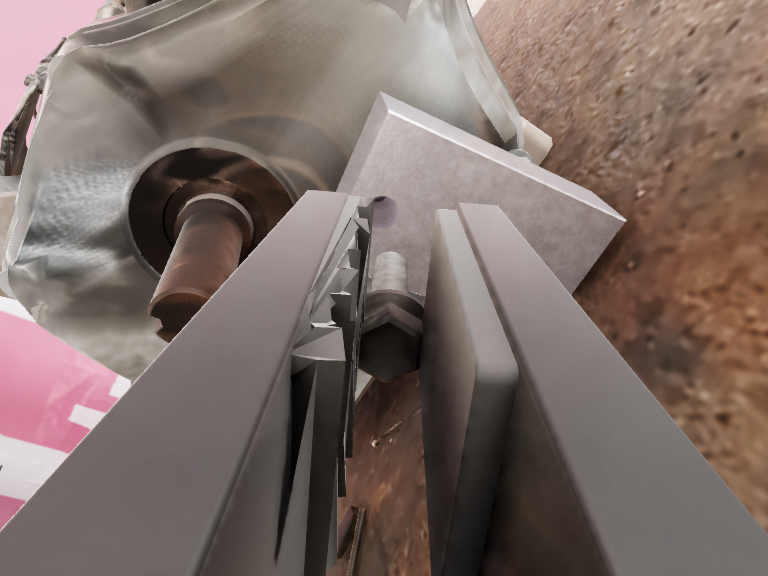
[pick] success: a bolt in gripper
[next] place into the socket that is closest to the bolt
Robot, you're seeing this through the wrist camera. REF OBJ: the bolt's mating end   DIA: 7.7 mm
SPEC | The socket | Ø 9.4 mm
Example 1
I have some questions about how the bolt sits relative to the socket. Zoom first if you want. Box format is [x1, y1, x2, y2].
[290, 160, 540, 410]
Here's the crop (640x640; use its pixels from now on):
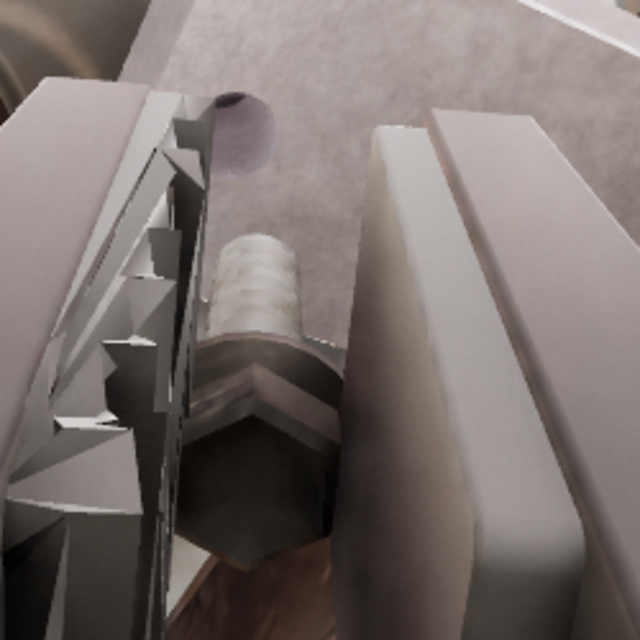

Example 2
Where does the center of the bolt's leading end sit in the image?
(256, 275)

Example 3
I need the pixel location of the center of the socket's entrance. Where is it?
(233, 135)

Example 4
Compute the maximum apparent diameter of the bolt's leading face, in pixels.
88 px

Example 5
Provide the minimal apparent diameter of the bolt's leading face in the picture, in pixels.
82 px

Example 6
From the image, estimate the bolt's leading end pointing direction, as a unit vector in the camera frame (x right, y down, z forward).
[0.02, -0.40, 0.92]

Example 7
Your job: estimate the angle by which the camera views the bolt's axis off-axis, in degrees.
21°

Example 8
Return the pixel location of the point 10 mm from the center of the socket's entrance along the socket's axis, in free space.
(243, 177)

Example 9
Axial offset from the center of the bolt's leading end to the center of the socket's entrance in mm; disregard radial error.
24.0 mm

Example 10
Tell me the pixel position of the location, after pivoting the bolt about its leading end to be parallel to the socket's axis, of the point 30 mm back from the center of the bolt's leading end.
(304, 487)

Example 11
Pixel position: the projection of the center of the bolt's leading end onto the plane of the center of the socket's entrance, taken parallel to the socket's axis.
(230, 163)

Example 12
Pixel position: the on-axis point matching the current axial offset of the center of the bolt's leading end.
(259, 244)

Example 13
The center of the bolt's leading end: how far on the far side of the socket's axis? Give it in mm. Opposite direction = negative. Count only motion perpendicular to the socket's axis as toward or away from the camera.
2.9

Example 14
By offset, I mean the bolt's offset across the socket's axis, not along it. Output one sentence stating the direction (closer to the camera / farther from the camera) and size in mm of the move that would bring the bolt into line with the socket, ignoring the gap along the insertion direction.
Move it 2.9 mm closer to the camera.

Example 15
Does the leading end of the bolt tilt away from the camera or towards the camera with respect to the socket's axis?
Away

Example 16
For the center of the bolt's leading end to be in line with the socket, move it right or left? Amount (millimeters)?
Right, 0.9 mm

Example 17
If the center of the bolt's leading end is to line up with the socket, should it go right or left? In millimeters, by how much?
Right, 0.9 mm

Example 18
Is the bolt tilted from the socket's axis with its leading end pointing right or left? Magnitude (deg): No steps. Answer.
Right, 5°

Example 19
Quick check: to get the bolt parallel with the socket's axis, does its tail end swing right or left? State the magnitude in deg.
Right, 5°
